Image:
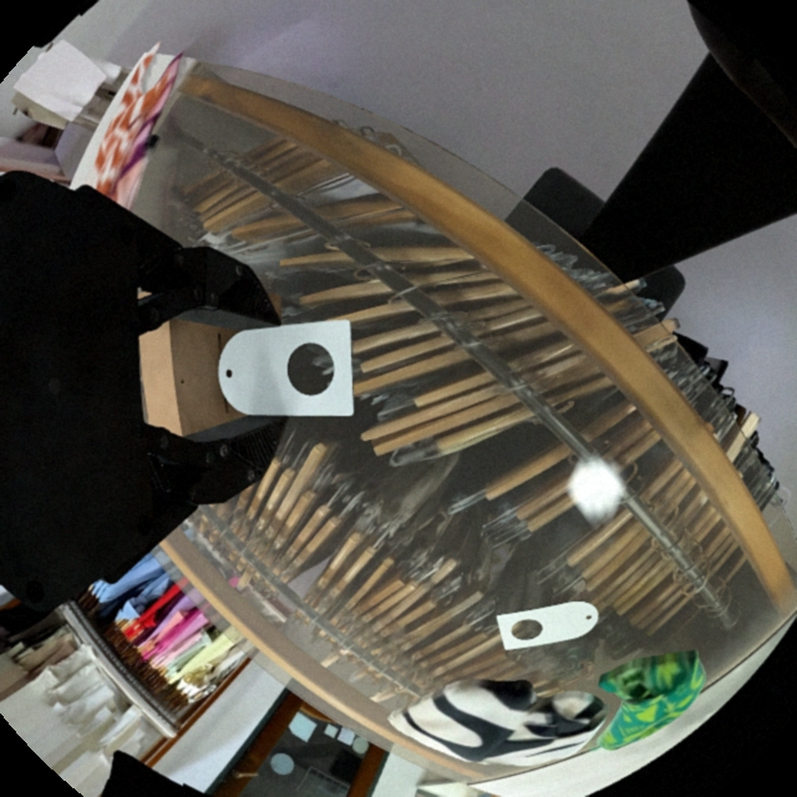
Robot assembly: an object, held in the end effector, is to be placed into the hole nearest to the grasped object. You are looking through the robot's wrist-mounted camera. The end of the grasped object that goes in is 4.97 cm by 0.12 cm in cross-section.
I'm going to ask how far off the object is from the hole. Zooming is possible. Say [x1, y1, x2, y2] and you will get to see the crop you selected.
[150, 260, 370, 480]
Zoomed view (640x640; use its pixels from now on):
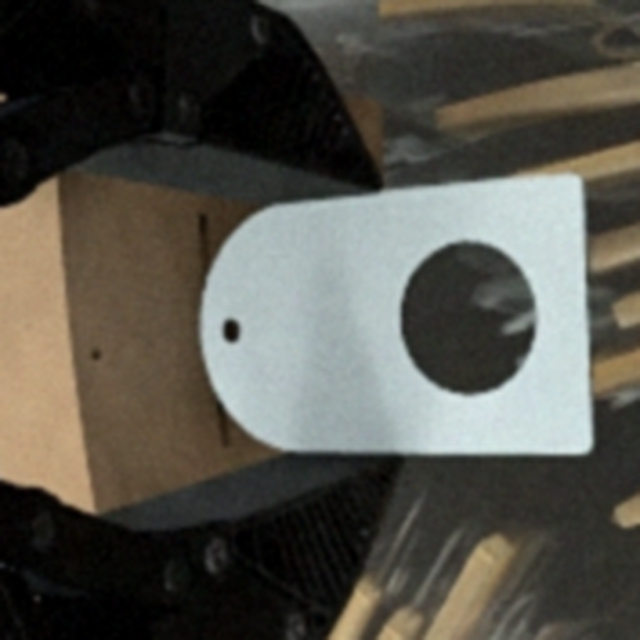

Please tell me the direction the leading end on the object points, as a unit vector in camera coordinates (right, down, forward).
[-0.98, 0.01, 0.20]

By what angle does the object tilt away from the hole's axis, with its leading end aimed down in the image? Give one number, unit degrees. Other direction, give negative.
-1

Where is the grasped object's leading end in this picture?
(202, 332)

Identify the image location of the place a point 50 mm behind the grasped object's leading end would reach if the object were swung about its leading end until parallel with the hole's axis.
(386, 318)

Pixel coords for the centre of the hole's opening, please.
(212, 332)

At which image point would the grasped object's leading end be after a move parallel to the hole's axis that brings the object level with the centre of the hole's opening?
(197, 332)

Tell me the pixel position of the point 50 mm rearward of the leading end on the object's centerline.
(399, 321)

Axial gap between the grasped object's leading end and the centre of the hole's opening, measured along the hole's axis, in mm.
1 mm

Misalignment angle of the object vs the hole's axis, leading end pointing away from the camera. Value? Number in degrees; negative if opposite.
-5

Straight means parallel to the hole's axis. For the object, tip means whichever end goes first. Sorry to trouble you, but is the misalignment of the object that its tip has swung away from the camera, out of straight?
No

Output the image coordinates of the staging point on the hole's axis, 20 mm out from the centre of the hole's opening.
(278, 327)

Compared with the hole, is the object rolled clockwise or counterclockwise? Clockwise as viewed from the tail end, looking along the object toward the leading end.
Clockwise

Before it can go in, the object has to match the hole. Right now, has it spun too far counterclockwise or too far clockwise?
clockwise

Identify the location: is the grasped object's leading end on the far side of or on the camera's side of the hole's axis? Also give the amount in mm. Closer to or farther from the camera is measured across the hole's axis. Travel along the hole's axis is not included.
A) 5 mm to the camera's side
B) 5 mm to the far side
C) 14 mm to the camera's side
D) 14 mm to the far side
A

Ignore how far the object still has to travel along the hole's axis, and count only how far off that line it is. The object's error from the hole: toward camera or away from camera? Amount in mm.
Toward camera, 5 mm.
